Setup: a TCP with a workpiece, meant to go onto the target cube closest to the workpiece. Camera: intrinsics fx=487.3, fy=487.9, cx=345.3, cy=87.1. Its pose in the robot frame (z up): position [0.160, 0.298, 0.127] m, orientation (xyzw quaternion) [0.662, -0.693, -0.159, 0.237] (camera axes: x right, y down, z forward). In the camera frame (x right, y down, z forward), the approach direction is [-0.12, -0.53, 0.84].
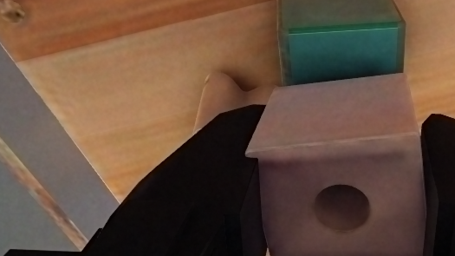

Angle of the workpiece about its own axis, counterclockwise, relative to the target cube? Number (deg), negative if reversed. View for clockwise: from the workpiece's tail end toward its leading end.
7
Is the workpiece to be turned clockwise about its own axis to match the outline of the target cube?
Yes
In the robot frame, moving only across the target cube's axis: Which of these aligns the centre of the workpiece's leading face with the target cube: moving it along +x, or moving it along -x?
+x
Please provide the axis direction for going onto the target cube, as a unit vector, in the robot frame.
[0.00, 0.00, -1.00]
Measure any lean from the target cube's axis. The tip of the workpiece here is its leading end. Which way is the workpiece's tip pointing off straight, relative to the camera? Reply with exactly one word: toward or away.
away
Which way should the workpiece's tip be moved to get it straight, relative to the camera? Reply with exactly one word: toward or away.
toward
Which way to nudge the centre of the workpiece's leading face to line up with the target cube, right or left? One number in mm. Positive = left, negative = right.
-1.8
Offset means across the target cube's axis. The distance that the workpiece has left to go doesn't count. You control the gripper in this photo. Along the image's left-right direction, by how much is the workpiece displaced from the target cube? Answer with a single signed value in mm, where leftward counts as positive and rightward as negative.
+1.8 mm
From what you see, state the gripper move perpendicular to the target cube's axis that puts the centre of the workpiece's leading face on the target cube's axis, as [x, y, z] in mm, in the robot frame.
[9.3, -0.4, 0.0]
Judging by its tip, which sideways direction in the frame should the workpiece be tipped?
Left
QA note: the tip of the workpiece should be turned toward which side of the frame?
Left
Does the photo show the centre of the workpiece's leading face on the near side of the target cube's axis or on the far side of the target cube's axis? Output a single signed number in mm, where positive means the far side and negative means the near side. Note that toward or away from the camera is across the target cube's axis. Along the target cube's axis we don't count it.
9.1
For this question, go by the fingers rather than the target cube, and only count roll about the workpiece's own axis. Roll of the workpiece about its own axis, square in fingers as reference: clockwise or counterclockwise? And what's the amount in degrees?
Counterclockwise, 9 degrees
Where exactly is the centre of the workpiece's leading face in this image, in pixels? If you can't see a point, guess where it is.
[347, 135]
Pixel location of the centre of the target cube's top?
[344, 82]
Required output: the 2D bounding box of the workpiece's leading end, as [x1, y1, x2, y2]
[272, 70, 417, 193]
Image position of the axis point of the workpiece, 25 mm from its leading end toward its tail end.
[343, 201]
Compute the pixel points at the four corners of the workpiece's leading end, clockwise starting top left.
[272, 86], [406, 70], [417, 181], [295, 193]
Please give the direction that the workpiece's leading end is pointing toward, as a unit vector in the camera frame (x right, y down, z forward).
[0.04, -0.40, 0.92]
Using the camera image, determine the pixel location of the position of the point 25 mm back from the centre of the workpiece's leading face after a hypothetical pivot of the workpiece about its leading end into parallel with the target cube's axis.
[363, 216]
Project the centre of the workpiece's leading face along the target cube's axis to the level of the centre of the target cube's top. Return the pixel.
[343, 114]
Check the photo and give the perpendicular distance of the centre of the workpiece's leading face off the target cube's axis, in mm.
9.3 mm
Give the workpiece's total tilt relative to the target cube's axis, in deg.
13 degrees
